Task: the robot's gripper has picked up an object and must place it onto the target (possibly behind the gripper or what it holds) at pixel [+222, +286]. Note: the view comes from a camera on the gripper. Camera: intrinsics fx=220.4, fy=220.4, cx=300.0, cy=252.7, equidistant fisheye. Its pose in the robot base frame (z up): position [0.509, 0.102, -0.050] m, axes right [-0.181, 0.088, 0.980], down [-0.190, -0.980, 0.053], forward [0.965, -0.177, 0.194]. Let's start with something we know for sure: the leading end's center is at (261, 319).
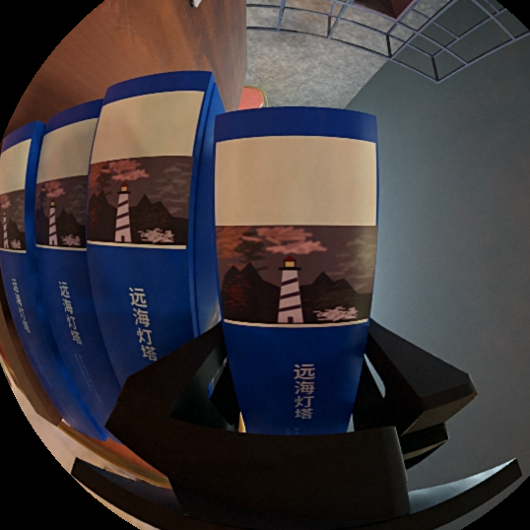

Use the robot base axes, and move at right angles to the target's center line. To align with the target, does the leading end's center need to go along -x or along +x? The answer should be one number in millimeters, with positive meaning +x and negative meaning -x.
8
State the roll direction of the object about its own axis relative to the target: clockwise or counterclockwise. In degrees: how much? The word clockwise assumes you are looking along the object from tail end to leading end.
counterclockwise, 1°
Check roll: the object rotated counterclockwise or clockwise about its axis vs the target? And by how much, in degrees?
counterclockwise, 1°
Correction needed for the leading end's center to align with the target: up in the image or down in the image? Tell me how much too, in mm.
up, 22 mm
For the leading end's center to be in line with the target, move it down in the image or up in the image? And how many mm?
up, 22 mm
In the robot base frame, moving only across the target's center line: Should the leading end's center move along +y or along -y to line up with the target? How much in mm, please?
+y, 21 mm
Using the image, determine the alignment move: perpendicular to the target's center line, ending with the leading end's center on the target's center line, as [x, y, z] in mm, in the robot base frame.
[8.1, 21.0, 0.0]
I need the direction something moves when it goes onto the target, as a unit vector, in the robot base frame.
[0.00, 0.00, -1.00]
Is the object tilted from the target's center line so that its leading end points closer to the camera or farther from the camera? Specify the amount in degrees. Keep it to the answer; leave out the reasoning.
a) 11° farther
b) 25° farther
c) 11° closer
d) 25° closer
a
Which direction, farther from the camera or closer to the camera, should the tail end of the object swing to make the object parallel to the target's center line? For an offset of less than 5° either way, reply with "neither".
farther
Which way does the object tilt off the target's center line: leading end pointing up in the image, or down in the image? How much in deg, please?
down, 1°
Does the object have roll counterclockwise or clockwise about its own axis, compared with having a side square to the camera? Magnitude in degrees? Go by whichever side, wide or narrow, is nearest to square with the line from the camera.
counterclockwise, 29°
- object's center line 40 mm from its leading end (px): (317, 319)
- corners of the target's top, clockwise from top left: (212, 70), (241, 158), (235, 346), (225, 464)
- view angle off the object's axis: 81°
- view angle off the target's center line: 81°
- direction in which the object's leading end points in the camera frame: [-1.00, 0.00, -0.02]
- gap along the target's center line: 28 mm
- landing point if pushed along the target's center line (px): (221, 317)
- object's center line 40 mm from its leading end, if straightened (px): (315, 319)
